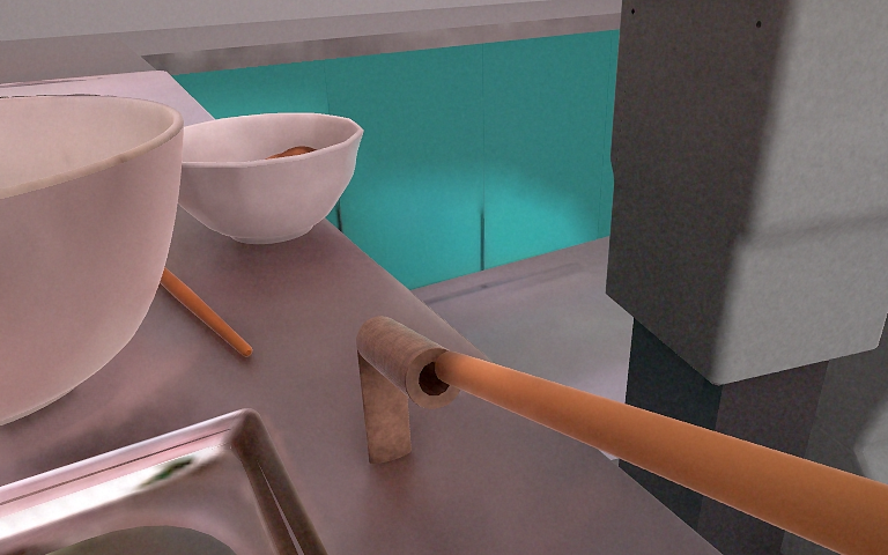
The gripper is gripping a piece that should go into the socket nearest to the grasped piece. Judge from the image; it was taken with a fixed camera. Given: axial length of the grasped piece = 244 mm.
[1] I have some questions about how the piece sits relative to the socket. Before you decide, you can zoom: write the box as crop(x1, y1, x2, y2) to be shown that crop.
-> crop(370, 330, 490, 450)
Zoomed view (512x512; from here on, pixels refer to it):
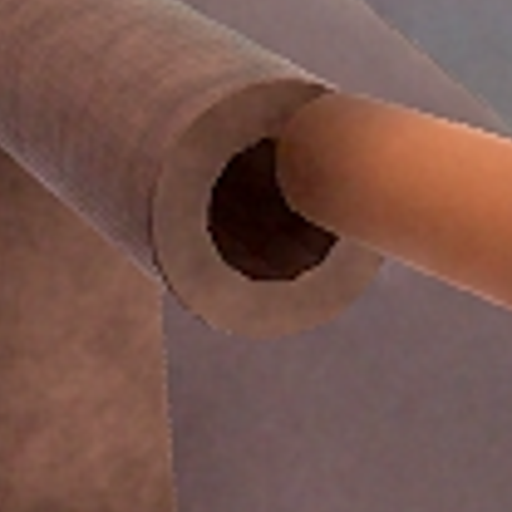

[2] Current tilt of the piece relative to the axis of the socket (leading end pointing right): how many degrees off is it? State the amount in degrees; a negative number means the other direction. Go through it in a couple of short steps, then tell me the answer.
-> Leading end at (331, 156)
20 mm back along its center line: (493, 216)
If it were straight, that would be at (488, 253)
The difference has a component of 5.7 px right
At about 20.27 px/mm, that's 5.7 / 20.27 = 0.3 mm
Its tail end leans asin(0.3 / 20) = 1° that way, so its leading end points left
Answer: -1

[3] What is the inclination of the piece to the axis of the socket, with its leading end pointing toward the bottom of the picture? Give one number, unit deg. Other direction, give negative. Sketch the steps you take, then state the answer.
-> Leading end at (331, 156)
20 mm back along its center line: (493, 216)
If it were straight, that would be at (488, 253)
The difference has a component of 36.0 px toward the top of the picture
At about 21.58 px/mm, that's 36.0 / 21.58 = 1.7 mm
Its tail end leans asin(1.7 / 20) = 5° that way, so its leading end points toward the bottom of the picture
Answer: 5

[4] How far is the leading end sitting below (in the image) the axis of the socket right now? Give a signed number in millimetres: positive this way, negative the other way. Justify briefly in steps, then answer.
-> Leading end at (331, 156), socket at (278, 209)
Gap along the axis ≈ 1.3 mm
Pushed straight in, it lands at (322, 151)
Its miss has a component of 53.8 px toward the top of the picture
Scale that way ≈ 18.76 px/mm
Offset = 53.8 / 18.76 = 2.9 mm
Answer: -2.9

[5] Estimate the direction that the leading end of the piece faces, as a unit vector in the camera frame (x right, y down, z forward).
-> [-0.36, -0.01, 0.93]

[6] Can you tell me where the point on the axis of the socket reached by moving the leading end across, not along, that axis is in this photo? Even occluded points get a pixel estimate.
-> (286, 215)

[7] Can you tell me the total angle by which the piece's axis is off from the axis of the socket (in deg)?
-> 5°

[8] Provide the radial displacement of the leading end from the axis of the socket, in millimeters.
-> 3.8 mm
